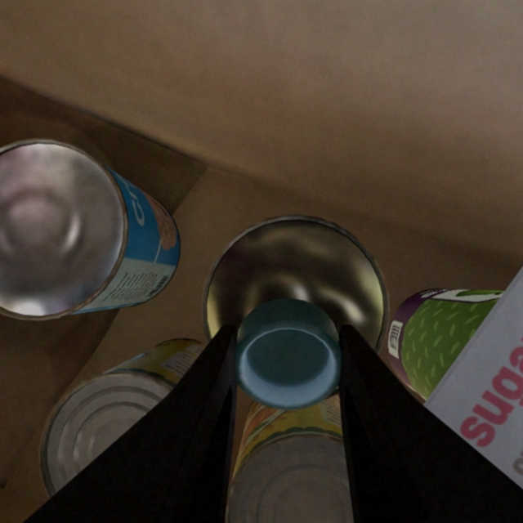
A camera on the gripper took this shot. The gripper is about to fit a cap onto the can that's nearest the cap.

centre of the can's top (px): (294, 307)
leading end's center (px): (287, 342)
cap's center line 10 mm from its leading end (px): (287, 365)
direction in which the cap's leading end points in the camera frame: [0.04, -0.40, 0.92]

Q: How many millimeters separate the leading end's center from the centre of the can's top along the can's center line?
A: Can't tell exactly from nearly end-on: about 3 to 17 mm. A look from the side would help.
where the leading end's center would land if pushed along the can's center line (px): (286, 337)
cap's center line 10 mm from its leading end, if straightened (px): (288, 348)

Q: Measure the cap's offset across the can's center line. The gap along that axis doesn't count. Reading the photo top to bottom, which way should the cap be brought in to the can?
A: Toward the top

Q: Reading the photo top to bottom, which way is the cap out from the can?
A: Toward the bottom

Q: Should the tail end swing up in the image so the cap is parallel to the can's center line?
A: yes

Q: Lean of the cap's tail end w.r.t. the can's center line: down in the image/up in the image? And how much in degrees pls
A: 26.6° down

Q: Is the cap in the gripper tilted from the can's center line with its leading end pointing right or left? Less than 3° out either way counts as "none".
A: none

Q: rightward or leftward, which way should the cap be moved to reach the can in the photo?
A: rightward
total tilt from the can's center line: 26.6°
